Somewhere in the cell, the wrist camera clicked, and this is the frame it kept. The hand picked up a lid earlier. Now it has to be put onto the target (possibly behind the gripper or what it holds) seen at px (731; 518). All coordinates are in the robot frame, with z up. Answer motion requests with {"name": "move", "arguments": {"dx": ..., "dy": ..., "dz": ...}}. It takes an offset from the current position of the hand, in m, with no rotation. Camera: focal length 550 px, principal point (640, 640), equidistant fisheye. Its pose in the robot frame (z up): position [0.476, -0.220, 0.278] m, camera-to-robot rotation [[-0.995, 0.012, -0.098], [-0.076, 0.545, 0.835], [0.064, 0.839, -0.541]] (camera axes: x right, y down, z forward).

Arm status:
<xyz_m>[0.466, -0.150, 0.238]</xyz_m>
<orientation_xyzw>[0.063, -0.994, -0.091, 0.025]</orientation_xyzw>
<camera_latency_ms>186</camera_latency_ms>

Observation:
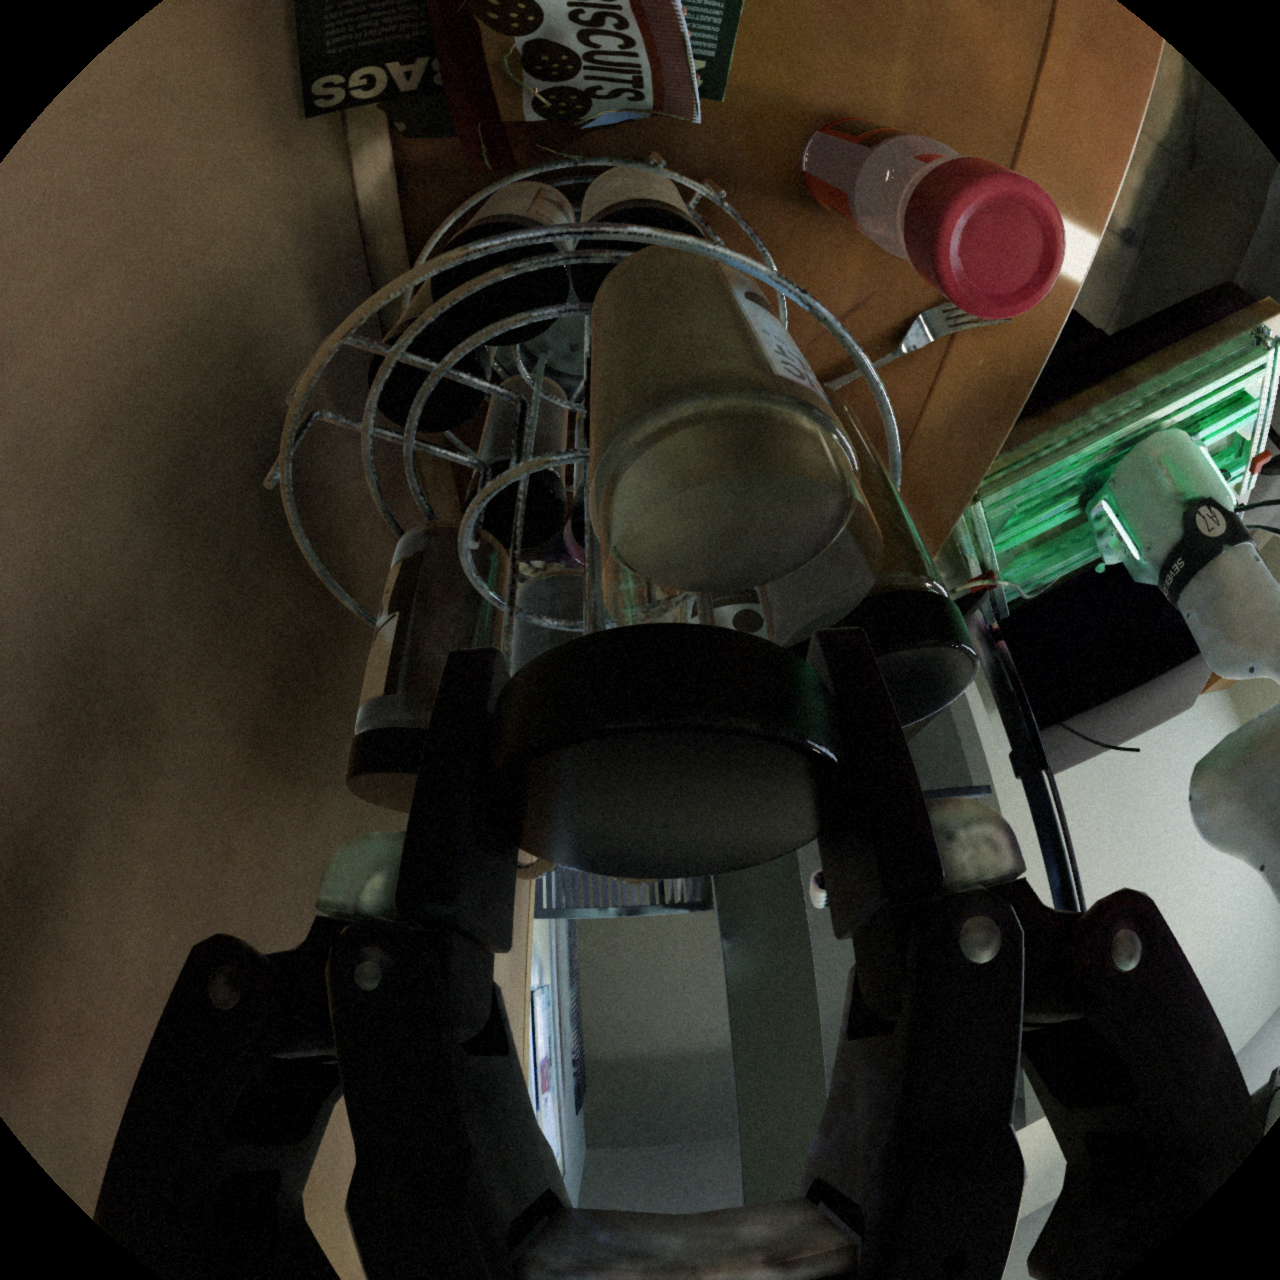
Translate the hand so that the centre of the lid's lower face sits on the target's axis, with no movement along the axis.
{"name": "move", "arguments": {"dx": -0.012, "dy": -0.010, "dz": 0.000}}
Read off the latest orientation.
[0.063, -0.994, -0.091, 0.025]
